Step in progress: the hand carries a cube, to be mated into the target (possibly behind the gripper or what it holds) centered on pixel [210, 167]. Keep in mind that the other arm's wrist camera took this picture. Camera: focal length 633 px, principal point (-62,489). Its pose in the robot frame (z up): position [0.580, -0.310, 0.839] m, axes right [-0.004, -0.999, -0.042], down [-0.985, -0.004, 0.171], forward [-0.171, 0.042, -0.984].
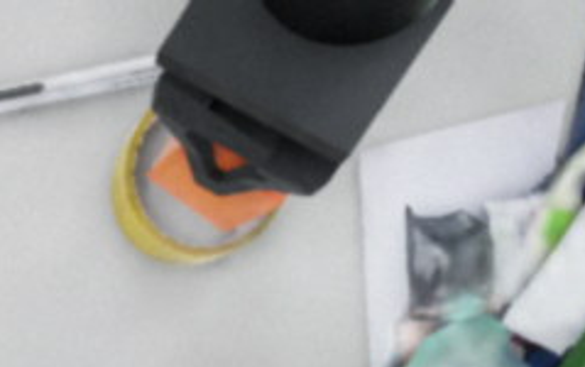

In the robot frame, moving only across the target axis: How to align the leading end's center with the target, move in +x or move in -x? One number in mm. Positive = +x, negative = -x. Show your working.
Move right ≈ 1.3 mm, along [0.00, -1.00, 0.00]
Move down in the image ≈ -0.9 mm, along [-1.00, 0.00, 0.00]
x: 1.3 × 0.0 + -0.9 × -1.0 = 0.9 mm
Final answer: 0.9
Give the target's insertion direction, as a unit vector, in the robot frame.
[0.00, 0.00, -1.00]
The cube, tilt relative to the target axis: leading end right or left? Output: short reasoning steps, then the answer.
Leading end at (212,164)
10 mm back along its center line: (222,157)
If it were straight, that would be at (220,157)
The difference has a component of 2.1 px right
At about 2.1 px/mm, that's 2.1 / 2.1 = 1.0 mm
Its back end leans asin(1.0 / 10) = 6° that way, so its leading end points left
Final answer: Left
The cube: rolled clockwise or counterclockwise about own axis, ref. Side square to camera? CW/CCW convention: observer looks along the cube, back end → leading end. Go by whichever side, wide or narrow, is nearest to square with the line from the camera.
Counterclockwise
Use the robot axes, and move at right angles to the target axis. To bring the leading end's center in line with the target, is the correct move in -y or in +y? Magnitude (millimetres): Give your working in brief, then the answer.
Move right ≈ 1.3 mm, along [0.00, -1.00, 0.00]
Move down in the image ≈ -0.9 mm, along [-1.00, 0.00, 0.00]
y: 1.3 × -1.0 + -0.9 × 0.0 = -1.3 mm
Final answer: -y, 1.3 mm
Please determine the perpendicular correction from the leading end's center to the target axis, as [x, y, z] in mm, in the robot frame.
[0.9, -1.3, 0.0]
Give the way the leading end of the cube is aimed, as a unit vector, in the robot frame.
[-0.03, 0.10, -0.99]
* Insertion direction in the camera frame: [0.04, -0.17, 0.98]
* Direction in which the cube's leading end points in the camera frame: [-0.06, -0.14, 0.99]
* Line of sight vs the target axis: 25°
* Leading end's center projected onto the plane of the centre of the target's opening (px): (207,168)
